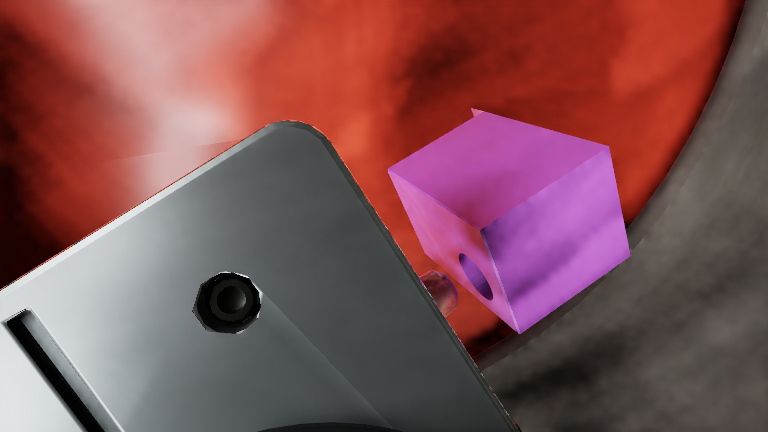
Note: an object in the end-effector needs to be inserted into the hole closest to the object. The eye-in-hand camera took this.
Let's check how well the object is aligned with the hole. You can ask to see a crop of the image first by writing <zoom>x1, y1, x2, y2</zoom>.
<zoom>410, 210, 520, 320</zoom>
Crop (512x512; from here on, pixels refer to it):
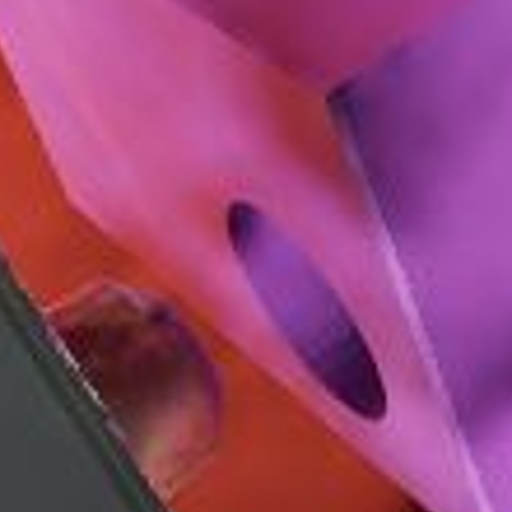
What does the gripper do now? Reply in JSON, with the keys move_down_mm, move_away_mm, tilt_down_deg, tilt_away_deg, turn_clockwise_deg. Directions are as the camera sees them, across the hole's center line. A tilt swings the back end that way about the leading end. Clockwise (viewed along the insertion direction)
{"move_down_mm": 2.2, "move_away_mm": 2.1, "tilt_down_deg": 0, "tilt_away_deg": -1, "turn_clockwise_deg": 0}
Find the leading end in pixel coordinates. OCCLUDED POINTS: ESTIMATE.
(195, 341)
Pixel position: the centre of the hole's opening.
(304, 310)
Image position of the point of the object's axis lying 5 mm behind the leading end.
(132, 384)
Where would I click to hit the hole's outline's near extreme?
(335, 291)
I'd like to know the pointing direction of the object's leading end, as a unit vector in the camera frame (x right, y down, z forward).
[0.84, -0.52, 0.16]
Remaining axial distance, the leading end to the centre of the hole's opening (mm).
7.7 mm
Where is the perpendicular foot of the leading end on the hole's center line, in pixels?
(209, 374)
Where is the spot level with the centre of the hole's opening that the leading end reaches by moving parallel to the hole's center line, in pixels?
(291, 277)
